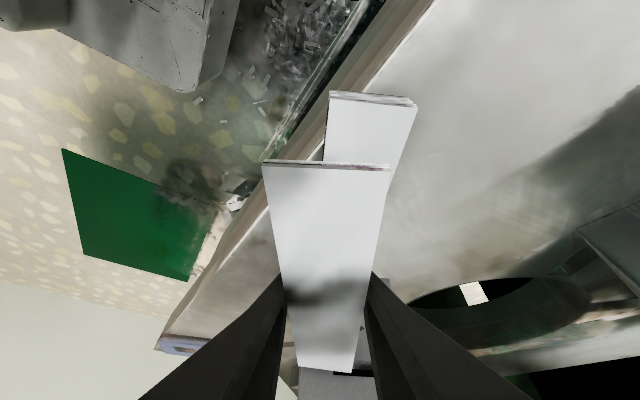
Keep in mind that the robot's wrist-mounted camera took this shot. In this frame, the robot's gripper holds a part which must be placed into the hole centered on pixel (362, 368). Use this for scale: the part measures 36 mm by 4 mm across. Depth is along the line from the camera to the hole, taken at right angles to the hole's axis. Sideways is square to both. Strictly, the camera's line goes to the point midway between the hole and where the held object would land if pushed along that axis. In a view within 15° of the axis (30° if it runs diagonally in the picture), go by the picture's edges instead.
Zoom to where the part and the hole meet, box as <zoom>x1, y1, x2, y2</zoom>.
<zoom>230, 180, 450, 400</zoom>
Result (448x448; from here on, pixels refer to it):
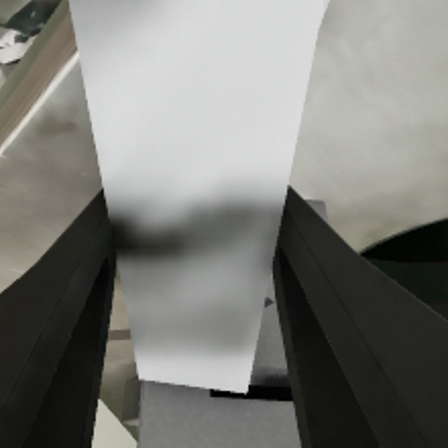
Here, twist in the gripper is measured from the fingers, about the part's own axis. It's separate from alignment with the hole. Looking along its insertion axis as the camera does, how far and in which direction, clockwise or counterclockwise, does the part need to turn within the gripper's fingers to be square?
It needs to turn 6° counterclockwise in the fingers.
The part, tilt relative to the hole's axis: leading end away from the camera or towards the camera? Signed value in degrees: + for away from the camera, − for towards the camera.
-1
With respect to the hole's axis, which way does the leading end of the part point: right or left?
Right
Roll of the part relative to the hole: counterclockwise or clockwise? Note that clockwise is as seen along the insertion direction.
Clockwise
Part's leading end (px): (192,379)
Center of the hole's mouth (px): (270,383)
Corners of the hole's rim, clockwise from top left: (209,363), (326,370), (332,404), (210,397)
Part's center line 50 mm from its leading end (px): (192,310)
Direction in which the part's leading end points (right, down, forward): [0.01, 0.81, 0.59]
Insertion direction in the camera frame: [-0.08, 0.75, 0.66]
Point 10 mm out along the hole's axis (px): (276,375)
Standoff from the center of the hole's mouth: 2.0 mm
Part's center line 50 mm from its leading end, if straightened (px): (211,330)
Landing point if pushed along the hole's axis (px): (192,380)
